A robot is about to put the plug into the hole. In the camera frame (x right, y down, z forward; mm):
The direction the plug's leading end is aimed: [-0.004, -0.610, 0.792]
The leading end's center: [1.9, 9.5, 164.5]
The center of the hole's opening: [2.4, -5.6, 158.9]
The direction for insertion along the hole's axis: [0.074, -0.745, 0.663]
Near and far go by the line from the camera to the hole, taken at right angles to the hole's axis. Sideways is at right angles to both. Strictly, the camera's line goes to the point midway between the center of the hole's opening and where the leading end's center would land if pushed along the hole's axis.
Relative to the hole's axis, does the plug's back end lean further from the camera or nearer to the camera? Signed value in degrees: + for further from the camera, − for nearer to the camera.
-11
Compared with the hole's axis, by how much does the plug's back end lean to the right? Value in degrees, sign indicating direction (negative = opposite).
4
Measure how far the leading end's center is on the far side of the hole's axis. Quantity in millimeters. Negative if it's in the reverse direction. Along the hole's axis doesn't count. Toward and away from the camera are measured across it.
14
